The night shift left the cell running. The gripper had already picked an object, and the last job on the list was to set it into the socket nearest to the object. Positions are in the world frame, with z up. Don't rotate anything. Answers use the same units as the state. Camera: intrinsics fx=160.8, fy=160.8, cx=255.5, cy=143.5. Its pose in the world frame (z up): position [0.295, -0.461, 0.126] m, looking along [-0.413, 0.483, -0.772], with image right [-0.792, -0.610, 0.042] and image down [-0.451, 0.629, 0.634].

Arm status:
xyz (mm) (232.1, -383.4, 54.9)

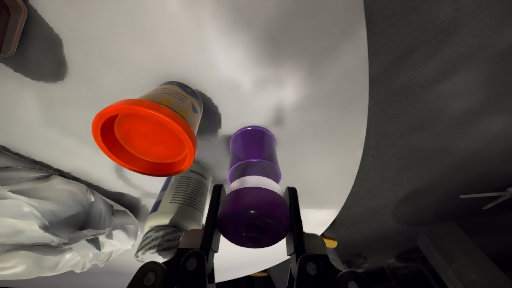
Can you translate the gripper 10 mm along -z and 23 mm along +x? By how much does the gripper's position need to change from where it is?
(23.0, 0.0, -10.0)
